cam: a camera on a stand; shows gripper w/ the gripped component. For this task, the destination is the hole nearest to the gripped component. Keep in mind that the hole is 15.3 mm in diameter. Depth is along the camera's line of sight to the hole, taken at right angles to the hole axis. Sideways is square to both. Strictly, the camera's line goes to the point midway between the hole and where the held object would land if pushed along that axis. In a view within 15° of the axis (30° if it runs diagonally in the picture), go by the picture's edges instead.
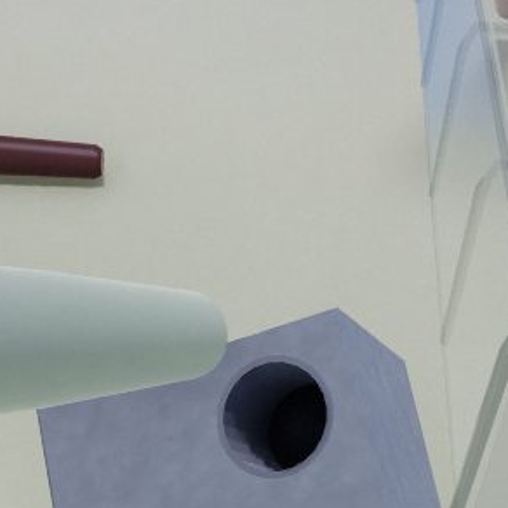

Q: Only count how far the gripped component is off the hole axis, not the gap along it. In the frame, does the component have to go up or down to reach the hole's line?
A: It has to go down in the frame.
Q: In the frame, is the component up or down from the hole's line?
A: It's up from the line in the frame.
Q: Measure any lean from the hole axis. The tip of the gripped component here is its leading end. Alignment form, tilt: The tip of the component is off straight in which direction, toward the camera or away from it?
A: The tip is off straight by 6.5° away from the camera.
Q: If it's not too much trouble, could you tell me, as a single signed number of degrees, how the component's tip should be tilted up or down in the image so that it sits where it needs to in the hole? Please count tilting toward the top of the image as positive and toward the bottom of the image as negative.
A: -10.9°
